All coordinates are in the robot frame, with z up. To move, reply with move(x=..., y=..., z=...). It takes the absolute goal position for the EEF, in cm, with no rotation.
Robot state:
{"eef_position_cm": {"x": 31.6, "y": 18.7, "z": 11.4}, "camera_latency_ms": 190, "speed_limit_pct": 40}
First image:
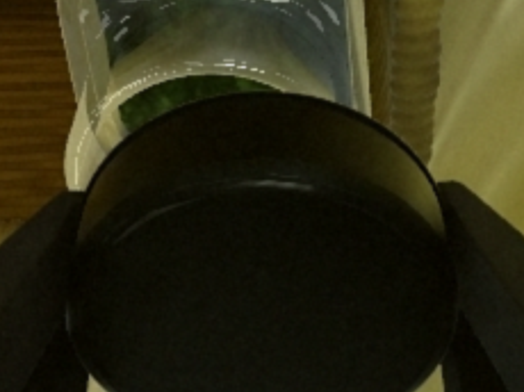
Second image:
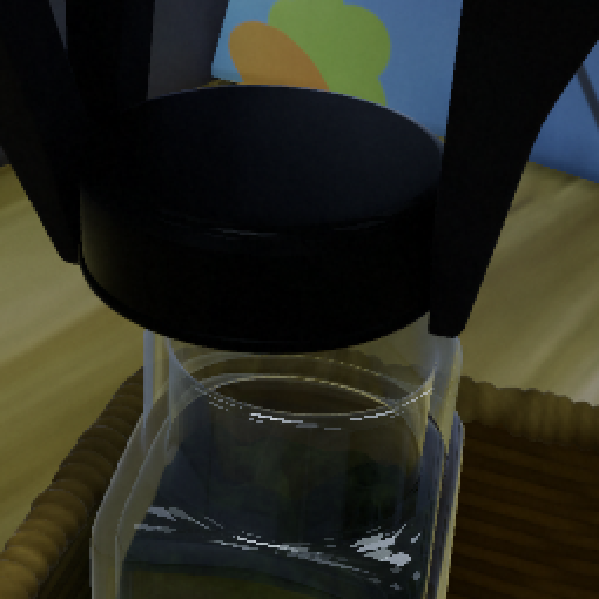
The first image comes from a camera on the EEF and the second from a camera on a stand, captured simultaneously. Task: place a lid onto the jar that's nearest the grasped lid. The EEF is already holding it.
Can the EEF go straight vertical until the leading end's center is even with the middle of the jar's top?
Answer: move(x=31.6, y=18.7, z=10.6)
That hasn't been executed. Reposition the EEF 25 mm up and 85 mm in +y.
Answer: move(x=31.6, y=27.2, z=13.9)
